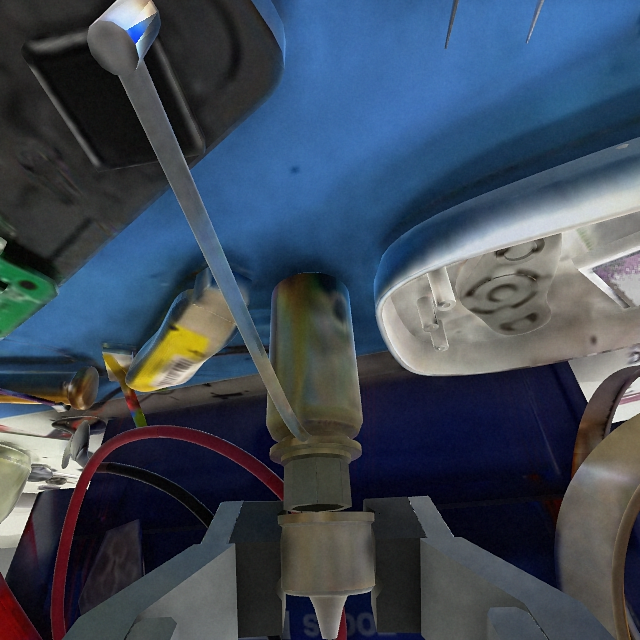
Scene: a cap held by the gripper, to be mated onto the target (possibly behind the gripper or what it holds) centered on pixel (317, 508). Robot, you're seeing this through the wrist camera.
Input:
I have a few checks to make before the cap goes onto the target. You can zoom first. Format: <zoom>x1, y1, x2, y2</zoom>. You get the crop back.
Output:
<zoom>190, 420, 410, 640</zoom>
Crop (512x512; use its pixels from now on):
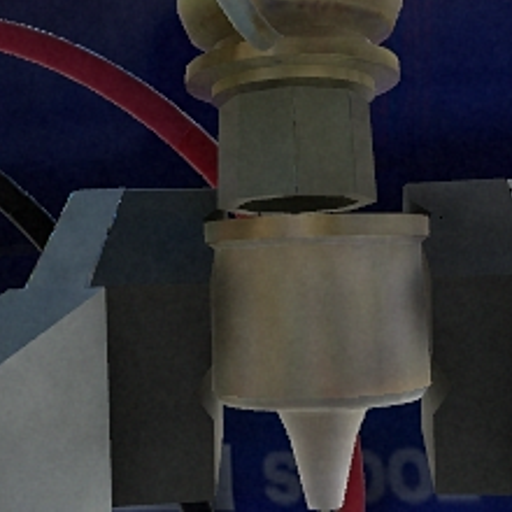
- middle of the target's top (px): [297, 204]
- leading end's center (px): [316, 221]
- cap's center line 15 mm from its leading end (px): [322, 436]
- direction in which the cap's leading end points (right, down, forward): [-0.03, -0.86, 0.52]
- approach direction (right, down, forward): [-0.04, -0.82, 0.57]
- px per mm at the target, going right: 11.5
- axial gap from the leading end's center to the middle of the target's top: 1.1 mm
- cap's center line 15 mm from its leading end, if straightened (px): [326, 438]
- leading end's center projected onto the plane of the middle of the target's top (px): [315, 207]
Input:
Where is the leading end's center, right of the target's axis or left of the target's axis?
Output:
right
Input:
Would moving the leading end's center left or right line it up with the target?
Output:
left
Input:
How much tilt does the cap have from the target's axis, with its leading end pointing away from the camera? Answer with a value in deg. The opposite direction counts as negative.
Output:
-4
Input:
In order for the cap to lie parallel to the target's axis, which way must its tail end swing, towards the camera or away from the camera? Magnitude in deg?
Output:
towards, 4°
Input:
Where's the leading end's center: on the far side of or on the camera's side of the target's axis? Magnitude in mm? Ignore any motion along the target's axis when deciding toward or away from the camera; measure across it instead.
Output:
far side, 1.9 mm
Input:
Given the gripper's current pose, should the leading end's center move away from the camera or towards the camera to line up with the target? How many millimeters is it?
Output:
towards, 1.9 mm
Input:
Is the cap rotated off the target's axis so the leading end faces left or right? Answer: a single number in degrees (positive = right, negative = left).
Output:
1
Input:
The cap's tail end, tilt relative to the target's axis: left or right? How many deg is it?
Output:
left, 1°
